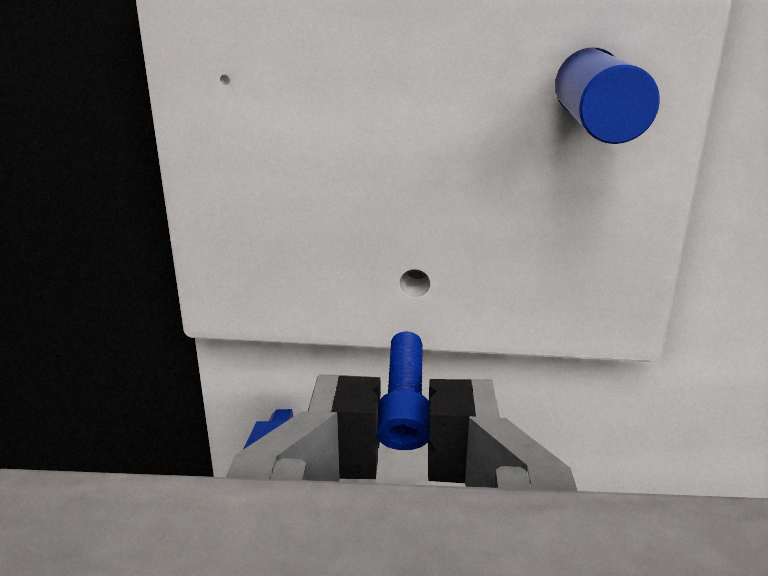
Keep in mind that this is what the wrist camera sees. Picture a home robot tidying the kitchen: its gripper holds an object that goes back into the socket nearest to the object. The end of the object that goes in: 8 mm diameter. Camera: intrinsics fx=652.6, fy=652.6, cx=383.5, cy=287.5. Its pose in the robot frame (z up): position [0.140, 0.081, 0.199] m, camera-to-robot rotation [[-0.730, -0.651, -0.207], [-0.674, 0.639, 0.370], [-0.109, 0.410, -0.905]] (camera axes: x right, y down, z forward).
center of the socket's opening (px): (414,283)
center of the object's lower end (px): (406,342)
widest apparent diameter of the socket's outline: 30 px
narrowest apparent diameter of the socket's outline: 27 px
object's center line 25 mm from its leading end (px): (403,423)
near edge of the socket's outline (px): (417,270)
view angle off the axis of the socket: 24°
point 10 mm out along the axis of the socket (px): (412,297)
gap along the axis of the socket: 33 mm
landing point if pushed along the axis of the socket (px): (415,288)
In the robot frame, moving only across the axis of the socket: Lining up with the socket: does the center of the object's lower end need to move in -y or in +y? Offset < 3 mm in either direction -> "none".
none
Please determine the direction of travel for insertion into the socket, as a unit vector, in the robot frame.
[0.00, 0.00, -1.00]
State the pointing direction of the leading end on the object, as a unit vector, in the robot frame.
[0.25, -0.19, -0.95]
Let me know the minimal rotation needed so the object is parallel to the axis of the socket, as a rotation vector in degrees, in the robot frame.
[11, 14, 0]
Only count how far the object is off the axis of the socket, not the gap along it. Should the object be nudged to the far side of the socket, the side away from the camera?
No
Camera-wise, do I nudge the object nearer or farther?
nearer
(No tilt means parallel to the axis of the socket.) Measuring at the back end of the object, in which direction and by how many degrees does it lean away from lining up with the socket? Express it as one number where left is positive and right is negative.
-5°
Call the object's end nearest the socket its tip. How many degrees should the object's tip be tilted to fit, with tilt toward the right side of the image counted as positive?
5°
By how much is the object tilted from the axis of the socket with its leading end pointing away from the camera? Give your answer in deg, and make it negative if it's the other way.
-18
